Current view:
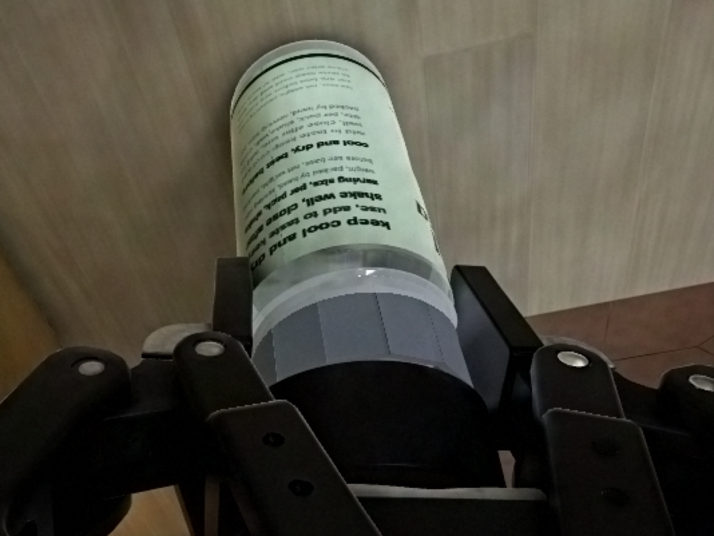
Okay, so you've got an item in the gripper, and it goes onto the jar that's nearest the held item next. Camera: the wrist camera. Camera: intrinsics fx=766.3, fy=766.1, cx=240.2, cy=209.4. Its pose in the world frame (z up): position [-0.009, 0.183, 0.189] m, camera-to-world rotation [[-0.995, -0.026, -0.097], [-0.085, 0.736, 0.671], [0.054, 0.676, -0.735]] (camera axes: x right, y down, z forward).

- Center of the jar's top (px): x=366, y=419
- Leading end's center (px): x=360, y=432
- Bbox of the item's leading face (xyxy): [235, 359, 488, 489]
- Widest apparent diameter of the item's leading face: 254 px
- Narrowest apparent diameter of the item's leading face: 130 px
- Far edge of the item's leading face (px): x=371, y=489
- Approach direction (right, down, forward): [-0.05, -0.68, 0.73]
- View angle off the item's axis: 61°
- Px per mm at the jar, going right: 5.1
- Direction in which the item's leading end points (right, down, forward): [0.01, -0.70, 0.72]
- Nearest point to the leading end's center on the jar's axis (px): x=369, y=431
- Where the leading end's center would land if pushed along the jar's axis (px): x=357, y=420
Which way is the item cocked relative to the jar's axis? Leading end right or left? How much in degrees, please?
4° right
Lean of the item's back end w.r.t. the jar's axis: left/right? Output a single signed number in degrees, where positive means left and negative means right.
4
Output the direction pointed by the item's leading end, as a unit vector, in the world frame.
[-0.06, -0.03, -1.00]
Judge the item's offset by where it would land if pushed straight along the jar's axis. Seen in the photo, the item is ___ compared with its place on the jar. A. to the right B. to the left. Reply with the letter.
B
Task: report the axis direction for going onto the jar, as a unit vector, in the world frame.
[0.00, 0.00, -1.00]
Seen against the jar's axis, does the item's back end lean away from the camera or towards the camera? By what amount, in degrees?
1° away
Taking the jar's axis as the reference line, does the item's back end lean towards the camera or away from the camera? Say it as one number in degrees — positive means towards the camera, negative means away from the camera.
-1
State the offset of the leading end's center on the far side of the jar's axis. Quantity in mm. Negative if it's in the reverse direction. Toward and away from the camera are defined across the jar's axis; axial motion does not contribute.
-0.4
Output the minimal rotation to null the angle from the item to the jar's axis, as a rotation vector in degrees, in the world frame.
[2, -3, 0]
